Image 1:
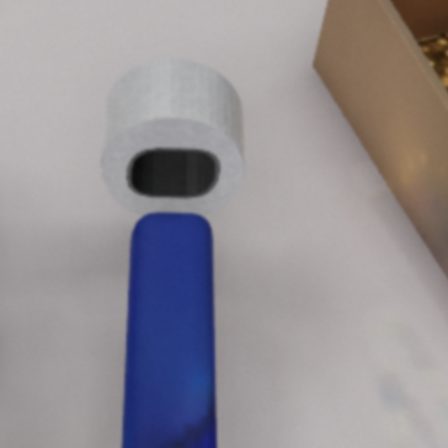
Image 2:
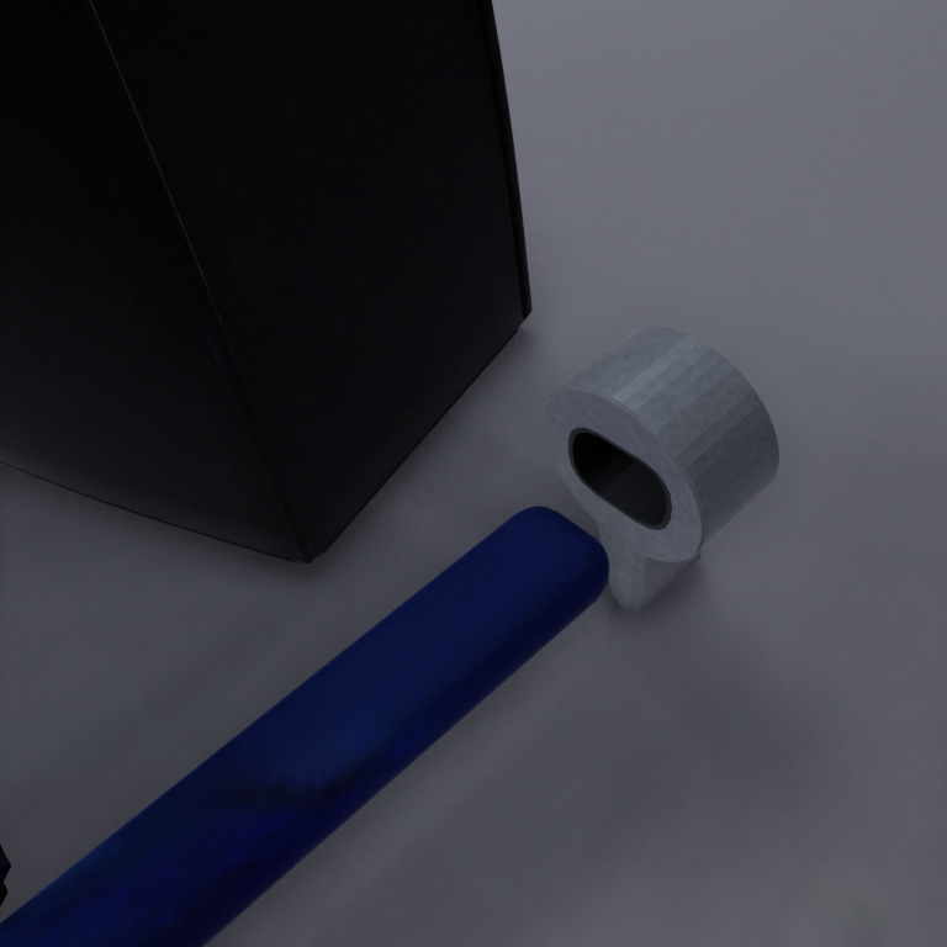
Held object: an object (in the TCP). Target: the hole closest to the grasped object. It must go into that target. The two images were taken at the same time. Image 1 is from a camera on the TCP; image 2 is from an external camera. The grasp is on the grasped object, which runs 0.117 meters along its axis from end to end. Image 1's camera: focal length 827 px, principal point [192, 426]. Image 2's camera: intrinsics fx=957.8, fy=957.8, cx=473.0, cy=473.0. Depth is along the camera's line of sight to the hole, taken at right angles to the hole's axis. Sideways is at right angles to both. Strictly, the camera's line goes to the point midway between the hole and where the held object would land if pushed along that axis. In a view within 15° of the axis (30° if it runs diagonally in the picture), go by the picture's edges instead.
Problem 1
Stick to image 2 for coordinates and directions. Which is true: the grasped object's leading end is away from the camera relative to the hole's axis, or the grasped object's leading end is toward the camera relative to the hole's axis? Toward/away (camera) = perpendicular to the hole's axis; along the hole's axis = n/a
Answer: Away
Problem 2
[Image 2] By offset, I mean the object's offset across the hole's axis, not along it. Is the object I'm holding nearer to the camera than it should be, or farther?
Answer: It's farther than it should be.
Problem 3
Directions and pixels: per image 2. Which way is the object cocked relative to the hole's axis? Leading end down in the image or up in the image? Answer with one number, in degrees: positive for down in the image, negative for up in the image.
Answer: +0.9
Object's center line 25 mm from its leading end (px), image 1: [170, 309]
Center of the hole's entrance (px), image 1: [173, 173]
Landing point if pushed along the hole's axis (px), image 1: [171, 193]
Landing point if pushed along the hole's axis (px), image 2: [617, 503]
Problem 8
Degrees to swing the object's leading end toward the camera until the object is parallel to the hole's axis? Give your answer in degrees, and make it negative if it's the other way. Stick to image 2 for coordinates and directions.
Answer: +0.9
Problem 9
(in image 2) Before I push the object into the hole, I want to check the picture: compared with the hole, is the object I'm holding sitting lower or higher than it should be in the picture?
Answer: lower
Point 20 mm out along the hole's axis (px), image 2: [526, 555]
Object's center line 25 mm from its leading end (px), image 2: [463, 634]
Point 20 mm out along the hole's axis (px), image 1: [172, 241]
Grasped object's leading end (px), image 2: [580, 536]
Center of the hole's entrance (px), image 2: [617, 478]
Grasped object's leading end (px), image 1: [171, 222]
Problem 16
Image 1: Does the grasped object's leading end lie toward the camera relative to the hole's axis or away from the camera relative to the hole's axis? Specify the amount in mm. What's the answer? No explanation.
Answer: 6.4 mm away
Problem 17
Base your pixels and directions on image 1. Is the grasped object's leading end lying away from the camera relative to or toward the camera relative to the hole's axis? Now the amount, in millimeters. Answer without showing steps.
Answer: 6.4 mm away
